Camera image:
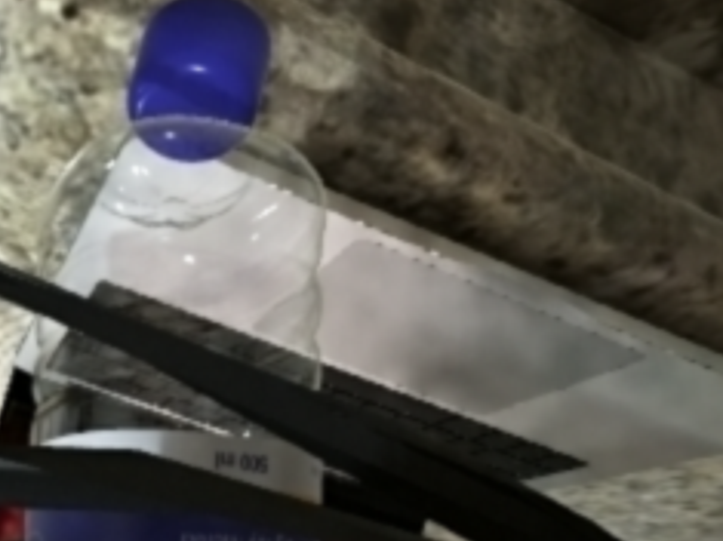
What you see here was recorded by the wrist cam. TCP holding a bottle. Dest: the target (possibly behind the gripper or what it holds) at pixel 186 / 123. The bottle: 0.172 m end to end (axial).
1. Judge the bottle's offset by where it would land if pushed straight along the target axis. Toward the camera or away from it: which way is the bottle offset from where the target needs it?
Away

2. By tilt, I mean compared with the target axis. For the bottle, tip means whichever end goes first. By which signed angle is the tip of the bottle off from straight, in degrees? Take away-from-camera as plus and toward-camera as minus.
-10°

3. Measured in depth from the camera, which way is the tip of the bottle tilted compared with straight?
Toward the camera

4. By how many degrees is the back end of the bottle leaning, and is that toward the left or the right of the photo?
12°, toward the right.

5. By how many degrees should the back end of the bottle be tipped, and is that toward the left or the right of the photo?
12°, toward the left.
